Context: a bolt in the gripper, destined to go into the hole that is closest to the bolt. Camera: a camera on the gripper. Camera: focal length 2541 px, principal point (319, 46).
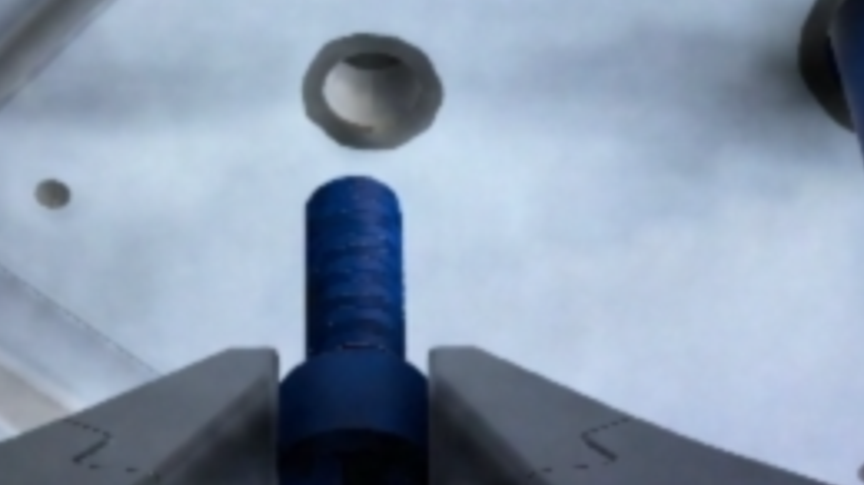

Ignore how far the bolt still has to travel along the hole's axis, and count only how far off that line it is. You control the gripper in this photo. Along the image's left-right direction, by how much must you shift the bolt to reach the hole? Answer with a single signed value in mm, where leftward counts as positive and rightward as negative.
-1.6 mm
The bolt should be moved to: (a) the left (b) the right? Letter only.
b
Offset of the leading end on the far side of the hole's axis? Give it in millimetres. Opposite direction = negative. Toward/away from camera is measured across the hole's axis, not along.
+0.4
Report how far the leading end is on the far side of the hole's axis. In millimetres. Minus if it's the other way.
+0.4
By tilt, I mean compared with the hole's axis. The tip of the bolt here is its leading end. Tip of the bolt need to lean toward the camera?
No
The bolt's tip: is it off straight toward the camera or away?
Toward, by 9°.
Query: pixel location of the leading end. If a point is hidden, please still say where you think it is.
(353, 209)
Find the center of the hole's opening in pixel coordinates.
(372, 92)
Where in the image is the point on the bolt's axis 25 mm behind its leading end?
(354, 444)
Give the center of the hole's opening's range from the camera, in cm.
22.9 cm
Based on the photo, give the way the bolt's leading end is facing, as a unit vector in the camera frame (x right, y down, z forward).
[0.01, -0.68, 0.73]
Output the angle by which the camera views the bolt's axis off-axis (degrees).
47°
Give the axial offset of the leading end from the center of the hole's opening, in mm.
16.6 mm
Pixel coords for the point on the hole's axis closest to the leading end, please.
(372, 205)
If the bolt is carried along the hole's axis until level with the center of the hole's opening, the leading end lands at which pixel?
(354, 96)
